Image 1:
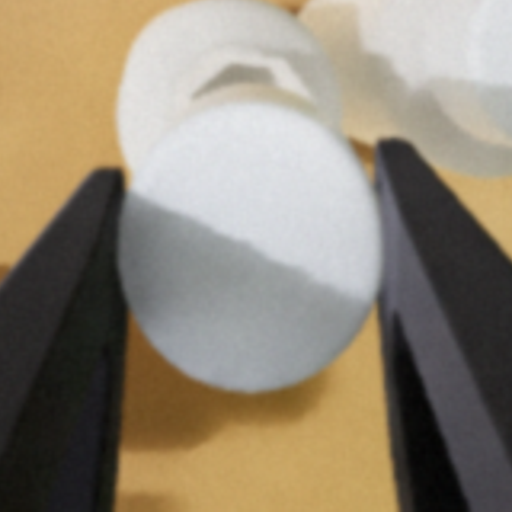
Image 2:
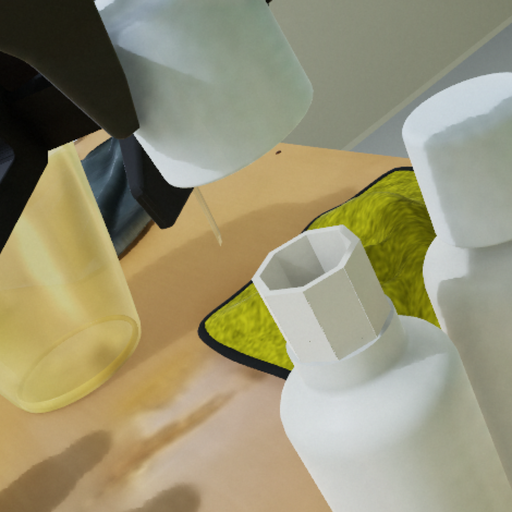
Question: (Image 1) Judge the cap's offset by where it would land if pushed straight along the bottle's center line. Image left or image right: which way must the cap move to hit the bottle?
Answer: Image right
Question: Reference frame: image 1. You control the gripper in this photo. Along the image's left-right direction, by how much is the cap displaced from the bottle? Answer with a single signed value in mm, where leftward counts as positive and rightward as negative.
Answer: +2.1 mm
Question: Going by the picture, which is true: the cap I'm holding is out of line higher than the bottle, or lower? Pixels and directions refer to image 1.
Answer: lower
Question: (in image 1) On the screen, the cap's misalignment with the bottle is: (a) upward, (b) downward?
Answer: (b) downward
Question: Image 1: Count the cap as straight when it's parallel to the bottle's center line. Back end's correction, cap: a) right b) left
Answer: a
